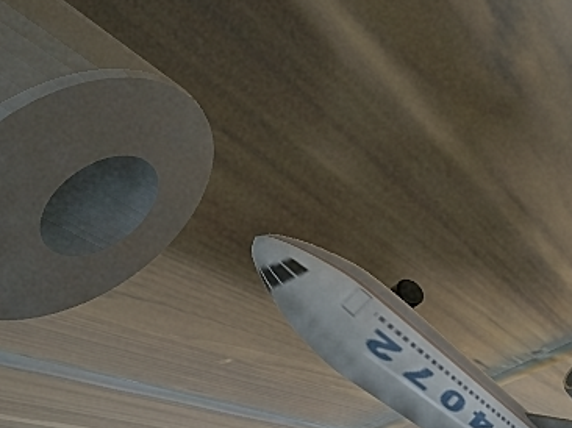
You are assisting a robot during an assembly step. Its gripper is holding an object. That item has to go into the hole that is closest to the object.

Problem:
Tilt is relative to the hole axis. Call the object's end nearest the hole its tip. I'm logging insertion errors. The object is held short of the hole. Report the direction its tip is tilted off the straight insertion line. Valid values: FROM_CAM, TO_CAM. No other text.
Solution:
TO_CAM
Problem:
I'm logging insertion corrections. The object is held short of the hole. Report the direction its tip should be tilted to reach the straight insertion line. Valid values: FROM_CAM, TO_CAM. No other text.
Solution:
FROM_CAM
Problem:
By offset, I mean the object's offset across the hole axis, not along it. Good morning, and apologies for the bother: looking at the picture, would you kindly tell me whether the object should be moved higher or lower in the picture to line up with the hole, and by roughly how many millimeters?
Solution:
Lower, by 6.9 mm
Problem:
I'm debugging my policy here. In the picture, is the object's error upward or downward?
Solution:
Upward
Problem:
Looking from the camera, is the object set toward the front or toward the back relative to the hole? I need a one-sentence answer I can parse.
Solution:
It is set toward the front.
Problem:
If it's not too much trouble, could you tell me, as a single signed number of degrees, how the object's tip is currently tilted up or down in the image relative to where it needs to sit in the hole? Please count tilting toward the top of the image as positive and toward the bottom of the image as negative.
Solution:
+9.3°
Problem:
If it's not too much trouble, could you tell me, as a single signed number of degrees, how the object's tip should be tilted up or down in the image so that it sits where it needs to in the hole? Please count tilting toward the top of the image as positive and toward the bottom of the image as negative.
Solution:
-9.3°
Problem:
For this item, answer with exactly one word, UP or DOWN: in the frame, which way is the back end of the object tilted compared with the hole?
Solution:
DOWN
